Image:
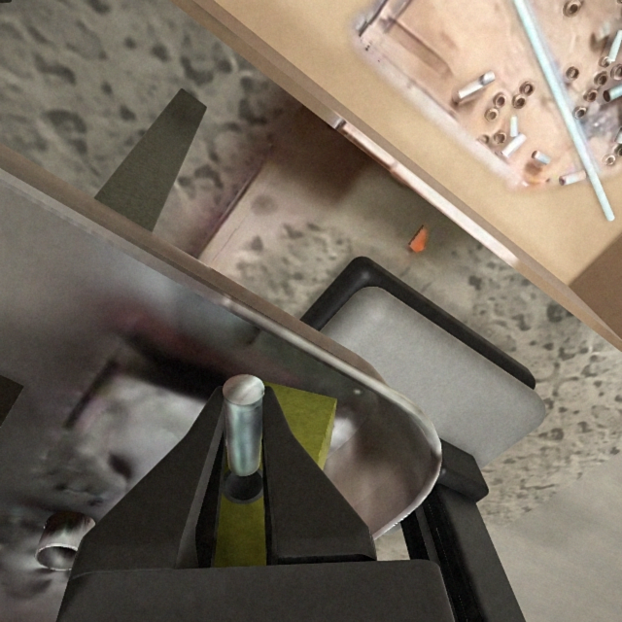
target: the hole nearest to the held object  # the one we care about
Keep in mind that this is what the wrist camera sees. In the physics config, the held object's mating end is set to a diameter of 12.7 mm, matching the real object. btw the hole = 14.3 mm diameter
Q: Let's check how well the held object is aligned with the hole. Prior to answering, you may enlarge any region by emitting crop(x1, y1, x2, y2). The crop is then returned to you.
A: crop(160, 370, 340, 550)
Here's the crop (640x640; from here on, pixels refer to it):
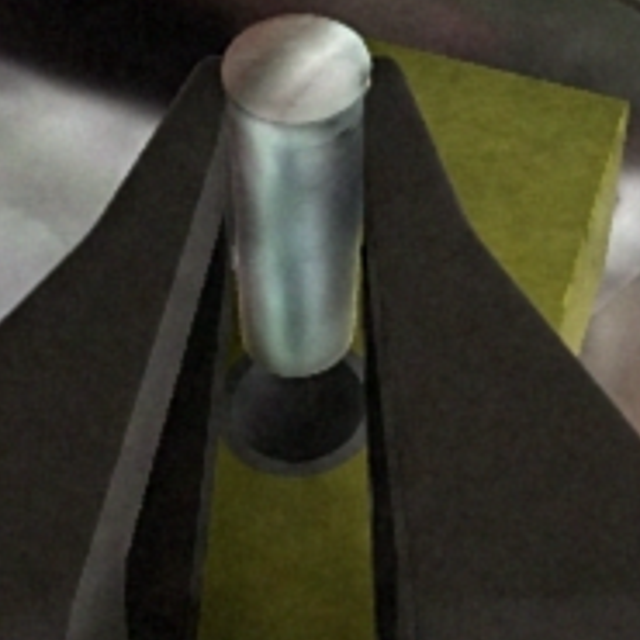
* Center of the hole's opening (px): [299, 403]
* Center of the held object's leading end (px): [298, 330]
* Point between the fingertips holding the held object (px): [300, 100]
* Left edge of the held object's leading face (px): [241, 333]
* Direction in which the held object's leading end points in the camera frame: [-0.08, 0.79, 0.60]
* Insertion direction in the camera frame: [-0.08, 0.83, 0.55]
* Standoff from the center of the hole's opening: 7.8 mm
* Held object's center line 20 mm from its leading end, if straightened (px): [298, 199]
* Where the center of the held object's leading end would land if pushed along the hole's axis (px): [297, 377]
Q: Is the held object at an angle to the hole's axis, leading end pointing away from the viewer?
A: Yes
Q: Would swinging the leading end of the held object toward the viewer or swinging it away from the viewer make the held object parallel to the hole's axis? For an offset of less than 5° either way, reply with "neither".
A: neither
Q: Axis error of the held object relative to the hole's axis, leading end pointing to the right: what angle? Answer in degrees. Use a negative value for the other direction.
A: 0
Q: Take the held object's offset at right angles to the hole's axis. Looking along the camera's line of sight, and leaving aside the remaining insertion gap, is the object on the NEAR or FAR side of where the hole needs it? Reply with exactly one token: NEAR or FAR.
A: FAR
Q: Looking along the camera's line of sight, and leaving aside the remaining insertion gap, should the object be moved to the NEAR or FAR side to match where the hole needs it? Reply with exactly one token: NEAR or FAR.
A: NEAR
